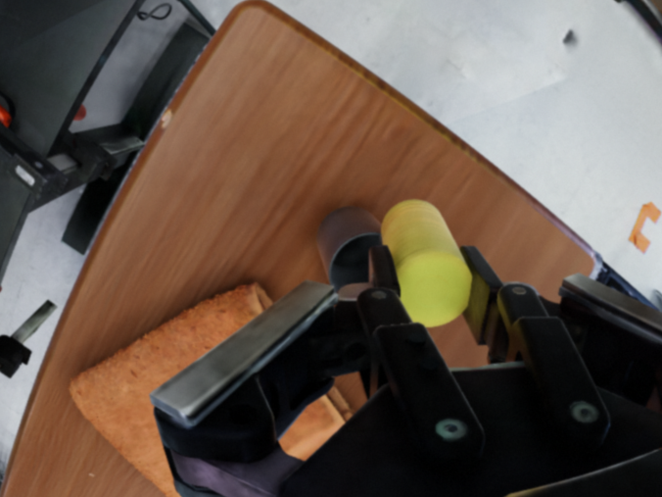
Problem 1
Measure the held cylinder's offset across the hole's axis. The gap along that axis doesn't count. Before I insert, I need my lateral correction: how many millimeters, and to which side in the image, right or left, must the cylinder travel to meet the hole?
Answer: 14.1 mm, left

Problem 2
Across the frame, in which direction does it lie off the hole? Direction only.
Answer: right

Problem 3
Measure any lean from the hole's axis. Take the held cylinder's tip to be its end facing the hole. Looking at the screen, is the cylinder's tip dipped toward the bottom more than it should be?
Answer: No

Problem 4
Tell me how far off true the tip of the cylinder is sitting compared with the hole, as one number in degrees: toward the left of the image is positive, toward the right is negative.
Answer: -11.3°

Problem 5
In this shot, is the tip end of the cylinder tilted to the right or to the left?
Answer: It's tilted to the right.

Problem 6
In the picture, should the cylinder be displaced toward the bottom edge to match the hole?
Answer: Yes
